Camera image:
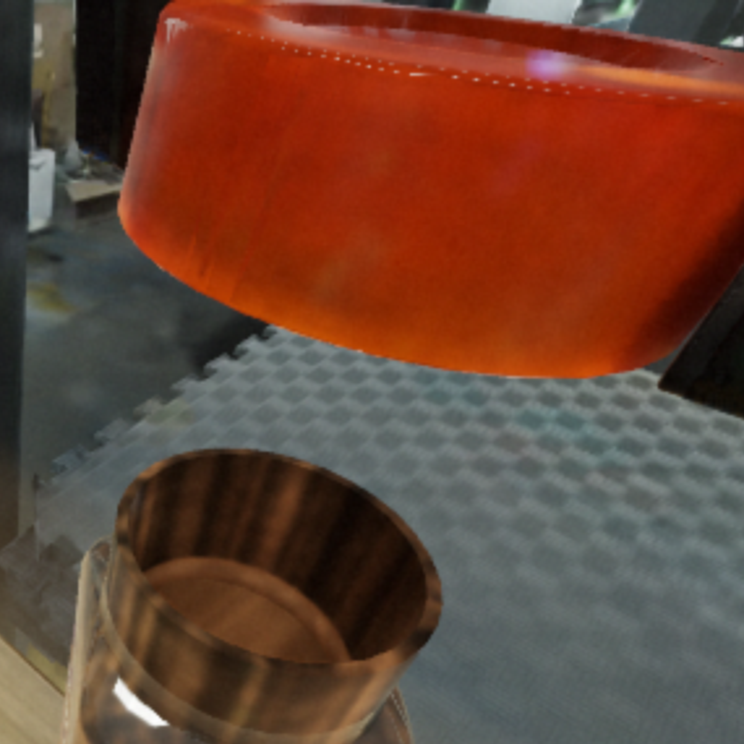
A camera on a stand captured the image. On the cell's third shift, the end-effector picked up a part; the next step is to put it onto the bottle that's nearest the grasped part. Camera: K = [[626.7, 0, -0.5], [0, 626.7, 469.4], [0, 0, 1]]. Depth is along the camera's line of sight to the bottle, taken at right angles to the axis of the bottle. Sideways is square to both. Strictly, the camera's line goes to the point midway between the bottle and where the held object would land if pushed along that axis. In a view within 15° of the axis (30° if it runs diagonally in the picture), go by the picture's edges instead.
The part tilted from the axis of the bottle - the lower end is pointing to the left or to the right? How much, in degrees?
4.1° left
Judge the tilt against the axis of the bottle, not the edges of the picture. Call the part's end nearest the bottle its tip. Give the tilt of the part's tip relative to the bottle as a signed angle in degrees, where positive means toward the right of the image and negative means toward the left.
-4.1°
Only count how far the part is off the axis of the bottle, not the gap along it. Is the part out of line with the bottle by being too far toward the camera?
No
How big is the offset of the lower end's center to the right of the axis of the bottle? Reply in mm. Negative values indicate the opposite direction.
-1
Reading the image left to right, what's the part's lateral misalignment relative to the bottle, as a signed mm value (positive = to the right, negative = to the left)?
-1 mm
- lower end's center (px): [368, 239]
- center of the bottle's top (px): [270, 541]
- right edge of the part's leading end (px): [682, 313]
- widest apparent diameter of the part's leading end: 574 px
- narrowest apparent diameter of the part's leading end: 180 px
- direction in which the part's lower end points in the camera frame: [-0.06, 0.75, 0.66]
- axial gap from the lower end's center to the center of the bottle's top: 36 mm
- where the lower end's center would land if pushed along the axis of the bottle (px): [261, 528]
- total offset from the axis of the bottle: 2 mm
